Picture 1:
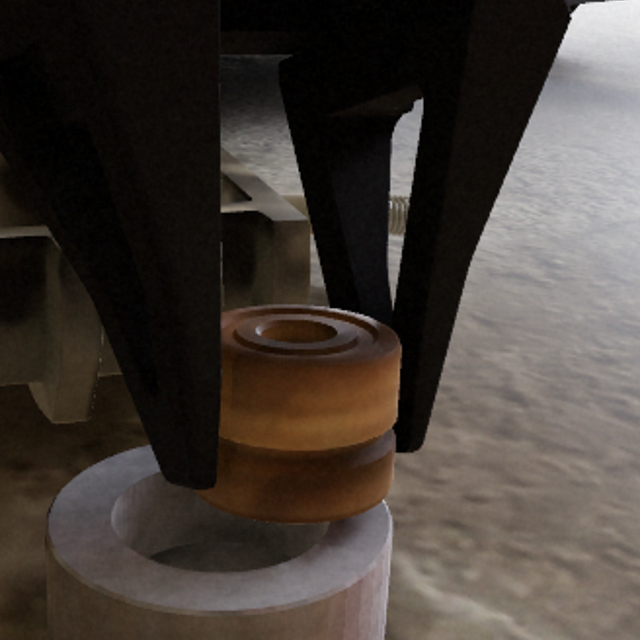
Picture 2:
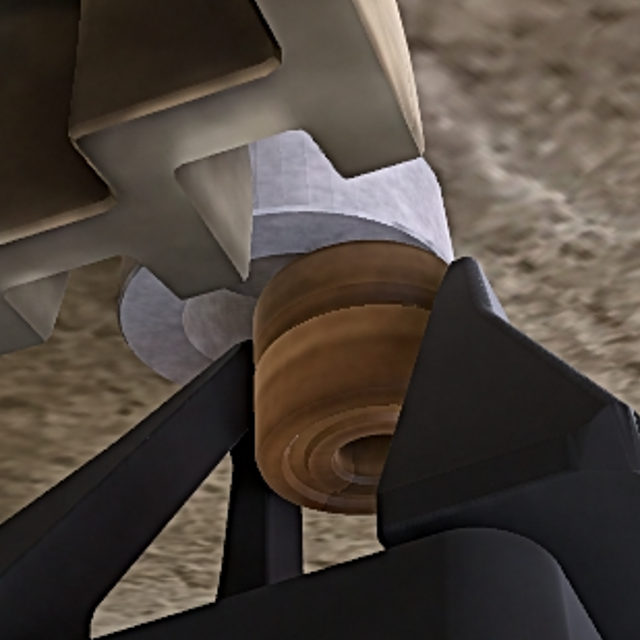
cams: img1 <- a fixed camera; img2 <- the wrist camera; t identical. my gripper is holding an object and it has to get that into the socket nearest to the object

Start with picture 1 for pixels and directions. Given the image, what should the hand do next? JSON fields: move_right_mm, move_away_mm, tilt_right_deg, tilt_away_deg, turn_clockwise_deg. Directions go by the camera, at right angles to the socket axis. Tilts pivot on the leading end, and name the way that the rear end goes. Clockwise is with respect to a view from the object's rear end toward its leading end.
{"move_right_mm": -11.0, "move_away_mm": -5.5, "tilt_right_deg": 0, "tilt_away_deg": -5, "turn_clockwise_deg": 0}
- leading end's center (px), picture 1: [290, 483]
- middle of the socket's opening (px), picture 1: [221, 513]
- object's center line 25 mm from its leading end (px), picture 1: [296, 338]
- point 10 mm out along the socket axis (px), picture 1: [223, 457]
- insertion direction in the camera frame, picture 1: [-0.06, 0.94, 0.33]
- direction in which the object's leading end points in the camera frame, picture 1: [-0.05, 0.97, 0.26]
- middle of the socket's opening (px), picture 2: [291, 318]
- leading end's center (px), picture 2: [361, 307]
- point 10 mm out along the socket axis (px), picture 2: [294, 373]
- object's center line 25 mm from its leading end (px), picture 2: [377, 452]
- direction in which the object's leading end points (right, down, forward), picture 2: [-0.08, -0.67, 0.74]
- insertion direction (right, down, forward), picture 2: [-0.09, -0.72, 0.68]
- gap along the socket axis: 2.7 mm
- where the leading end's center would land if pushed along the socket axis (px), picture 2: [359, 293]
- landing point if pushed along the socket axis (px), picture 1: [290, 497]
